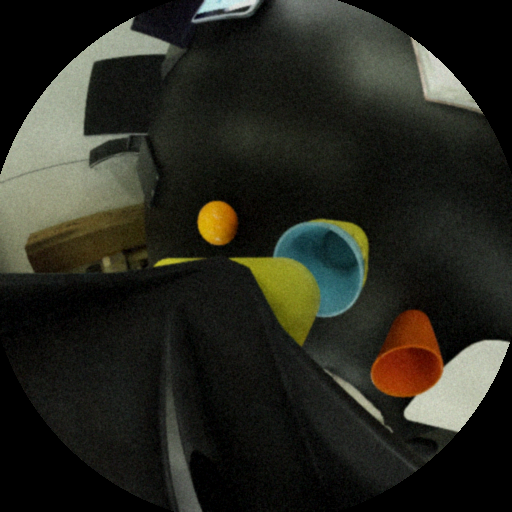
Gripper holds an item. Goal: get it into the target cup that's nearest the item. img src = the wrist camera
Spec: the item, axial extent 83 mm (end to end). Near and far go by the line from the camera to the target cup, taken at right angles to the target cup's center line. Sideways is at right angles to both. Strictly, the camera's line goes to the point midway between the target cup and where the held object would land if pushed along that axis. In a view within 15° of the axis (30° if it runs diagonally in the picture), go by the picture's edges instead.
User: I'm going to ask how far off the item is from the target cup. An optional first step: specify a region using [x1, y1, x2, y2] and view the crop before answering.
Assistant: [220, 200, 410, 390]
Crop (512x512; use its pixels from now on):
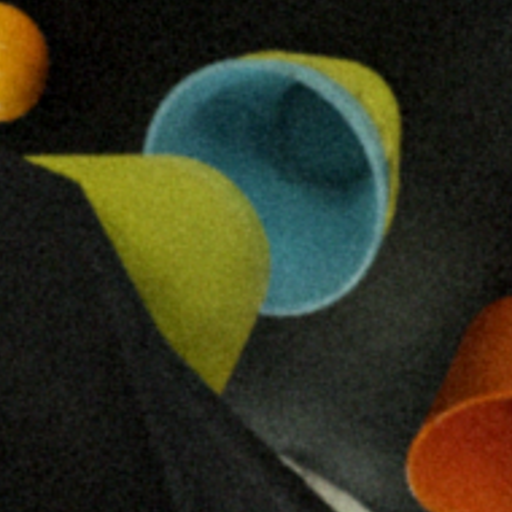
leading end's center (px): (175, 254)
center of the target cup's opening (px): (251, 197)
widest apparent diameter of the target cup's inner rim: 253 px
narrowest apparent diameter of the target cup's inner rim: 214 px
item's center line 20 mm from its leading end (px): (135, 280)
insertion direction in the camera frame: [0.67, -0.27, 0.70]
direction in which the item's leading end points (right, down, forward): [0.60, -0.14, 0.79]
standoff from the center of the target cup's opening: 22.8 mm
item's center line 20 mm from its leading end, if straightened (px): (129, 288)
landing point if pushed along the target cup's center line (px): (216, 222)
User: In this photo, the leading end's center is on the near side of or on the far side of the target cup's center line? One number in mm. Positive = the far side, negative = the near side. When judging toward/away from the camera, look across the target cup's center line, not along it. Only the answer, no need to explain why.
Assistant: 15.5
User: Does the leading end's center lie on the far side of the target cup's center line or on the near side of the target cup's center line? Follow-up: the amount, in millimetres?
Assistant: far side, 15.5 mm
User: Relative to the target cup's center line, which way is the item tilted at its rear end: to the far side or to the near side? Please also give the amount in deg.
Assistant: near side, 9°
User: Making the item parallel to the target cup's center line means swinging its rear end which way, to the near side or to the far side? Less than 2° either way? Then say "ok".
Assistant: far side
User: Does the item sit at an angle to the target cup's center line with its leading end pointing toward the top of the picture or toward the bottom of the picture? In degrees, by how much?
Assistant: down, 2°
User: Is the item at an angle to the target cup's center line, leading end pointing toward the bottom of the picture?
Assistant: yes
